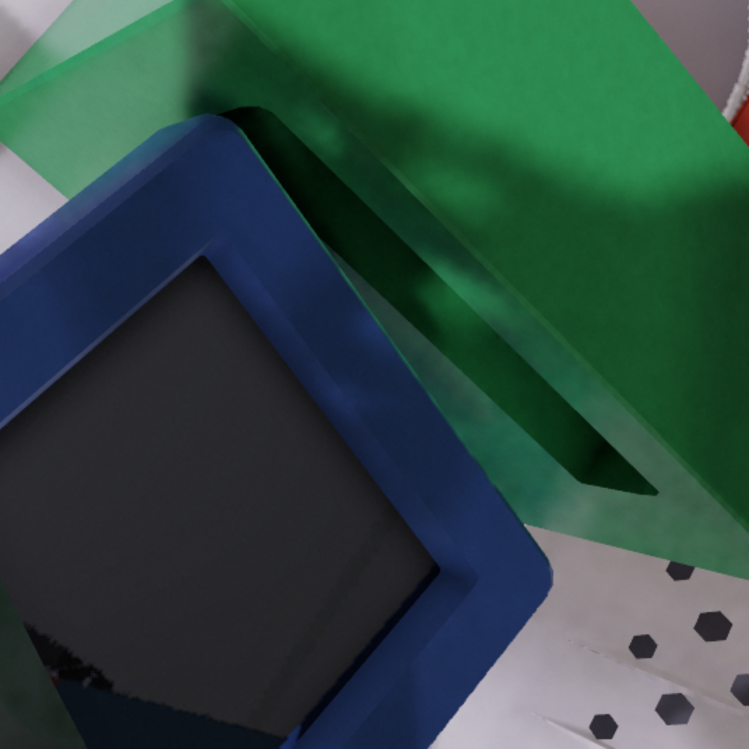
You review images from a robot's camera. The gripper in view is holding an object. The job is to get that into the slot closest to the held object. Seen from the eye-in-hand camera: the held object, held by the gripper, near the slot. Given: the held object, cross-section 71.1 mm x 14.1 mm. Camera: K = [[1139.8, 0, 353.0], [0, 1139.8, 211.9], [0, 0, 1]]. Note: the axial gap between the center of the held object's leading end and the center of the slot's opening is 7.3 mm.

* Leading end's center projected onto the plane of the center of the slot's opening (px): (412, 304)
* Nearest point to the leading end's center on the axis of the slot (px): (412, 370)
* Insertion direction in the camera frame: [0.52, -0.76, 0.39]
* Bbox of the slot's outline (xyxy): [196, 100, 667, 499]

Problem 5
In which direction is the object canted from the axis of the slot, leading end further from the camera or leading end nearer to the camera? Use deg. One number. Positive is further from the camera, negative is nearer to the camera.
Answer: 4

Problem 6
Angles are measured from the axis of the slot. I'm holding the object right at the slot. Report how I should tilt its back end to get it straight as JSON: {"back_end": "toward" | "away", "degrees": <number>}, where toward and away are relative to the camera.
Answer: {"back_end": "away", "degrees": 4}

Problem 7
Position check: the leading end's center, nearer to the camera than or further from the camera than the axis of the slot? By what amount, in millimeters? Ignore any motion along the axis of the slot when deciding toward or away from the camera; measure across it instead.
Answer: 1 mm further

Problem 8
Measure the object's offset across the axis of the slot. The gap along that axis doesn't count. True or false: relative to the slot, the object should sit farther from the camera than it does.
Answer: False
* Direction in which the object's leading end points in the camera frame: [0.66, -0.61, 0.43]

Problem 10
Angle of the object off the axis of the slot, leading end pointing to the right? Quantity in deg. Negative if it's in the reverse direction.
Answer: 11

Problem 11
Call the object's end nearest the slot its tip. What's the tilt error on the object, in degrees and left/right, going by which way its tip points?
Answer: 11° right
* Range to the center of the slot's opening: 13.6 cm

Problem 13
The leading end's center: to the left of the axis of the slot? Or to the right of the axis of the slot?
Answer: Left

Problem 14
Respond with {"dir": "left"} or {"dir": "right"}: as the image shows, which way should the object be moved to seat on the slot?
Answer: {"dir": "right"}

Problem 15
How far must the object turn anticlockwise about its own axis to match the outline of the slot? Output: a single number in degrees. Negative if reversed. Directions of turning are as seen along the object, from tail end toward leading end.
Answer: -1
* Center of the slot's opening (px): (443, 320)
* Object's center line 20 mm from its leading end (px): (261, 475)
